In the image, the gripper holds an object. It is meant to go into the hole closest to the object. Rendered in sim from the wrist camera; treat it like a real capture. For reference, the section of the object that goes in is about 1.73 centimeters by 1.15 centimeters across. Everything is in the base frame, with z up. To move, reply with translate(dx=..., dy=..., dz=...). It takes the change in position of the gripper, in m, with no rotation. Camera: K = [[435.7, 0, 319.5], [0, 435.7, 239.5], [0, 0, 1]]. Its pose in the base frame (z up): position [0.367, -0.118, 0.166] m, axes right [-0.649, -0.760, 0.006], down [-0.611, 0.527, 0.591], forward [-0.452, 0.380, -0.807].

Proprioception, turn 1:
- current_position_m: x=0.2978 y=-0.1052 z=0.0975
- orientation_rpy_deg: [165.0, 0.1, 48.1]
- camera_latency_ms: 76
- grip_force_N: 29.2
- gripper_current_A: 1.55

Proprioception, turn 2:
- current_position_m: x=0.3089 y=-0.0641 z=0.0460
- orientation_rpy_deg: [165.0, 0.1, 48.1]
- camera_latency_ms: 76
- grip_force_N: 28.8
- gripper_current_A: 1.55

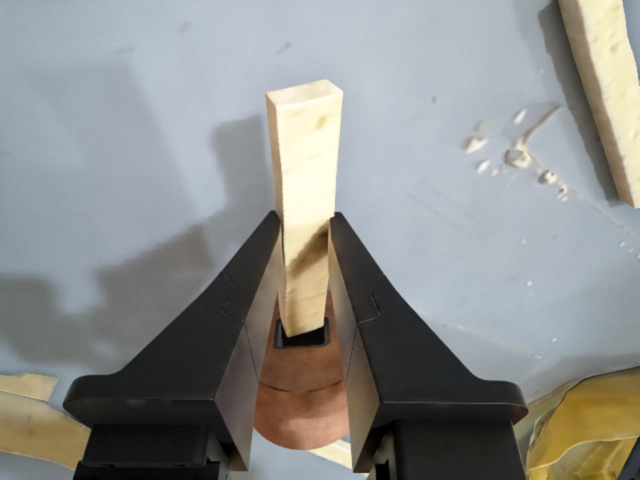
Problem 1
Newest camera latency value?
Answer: 76 ms

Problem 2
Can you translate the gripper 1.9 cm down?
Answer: translate(dx=0.0000, dy=0.0000, dz=-0.0190)

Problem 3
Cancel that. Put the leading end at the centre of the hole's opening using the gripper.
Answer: translate(dx=-0.0039, dy=0.0032, dz=0.0008)
